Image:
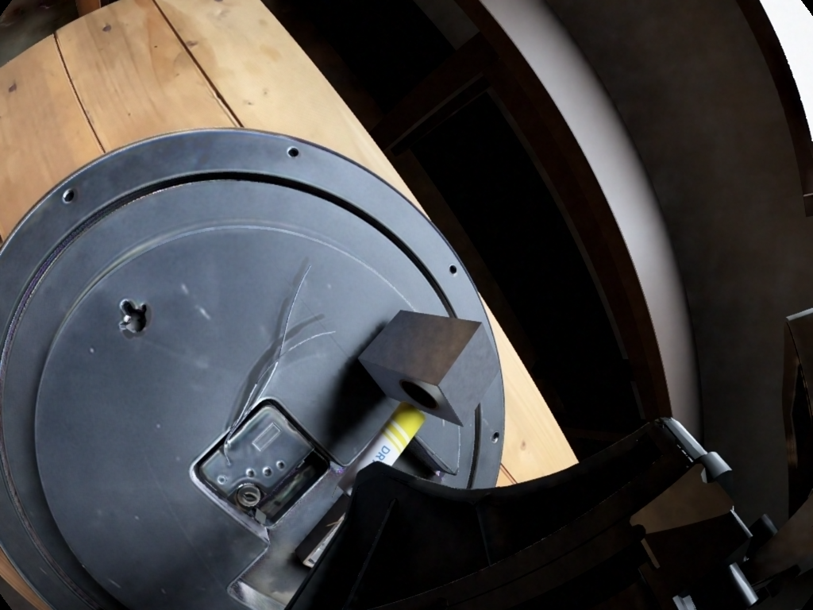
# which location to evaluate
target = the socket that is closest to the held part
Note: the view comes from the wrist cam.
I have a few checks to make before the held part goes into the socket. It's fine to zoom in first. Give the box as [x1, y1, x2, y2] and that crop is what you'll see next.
[340, 360, 480, 500]
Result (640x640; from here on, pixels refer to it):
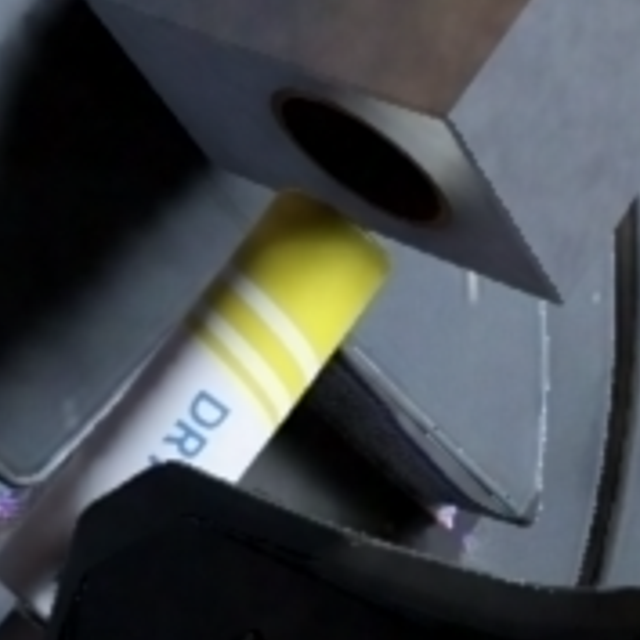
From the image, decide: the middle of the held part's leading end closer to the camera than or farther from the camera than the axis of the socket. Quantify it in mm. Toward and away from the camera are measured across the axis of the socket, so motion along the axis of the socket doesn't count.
Farther, 3 mm
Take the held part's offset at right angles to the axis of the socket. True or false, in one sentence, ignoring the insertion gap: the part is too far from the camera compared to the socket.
True, it is too far from the camera.
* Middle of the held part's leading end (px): (339, 224)
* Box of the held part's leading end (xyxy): [283, 182, 396, 265]
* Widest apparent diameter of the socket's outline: 193 px
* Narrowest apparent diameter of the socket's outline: 60 px
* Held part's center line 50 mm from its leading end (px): (38, 617)
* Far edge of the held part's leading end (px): (330, 235)
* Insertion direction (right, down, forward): [0.58, -0.66, 0.48]
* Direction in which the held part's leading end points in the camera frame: [0.58, -0.69, 0.43]
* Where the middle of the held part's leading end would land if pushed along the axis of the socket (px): (371, 180)
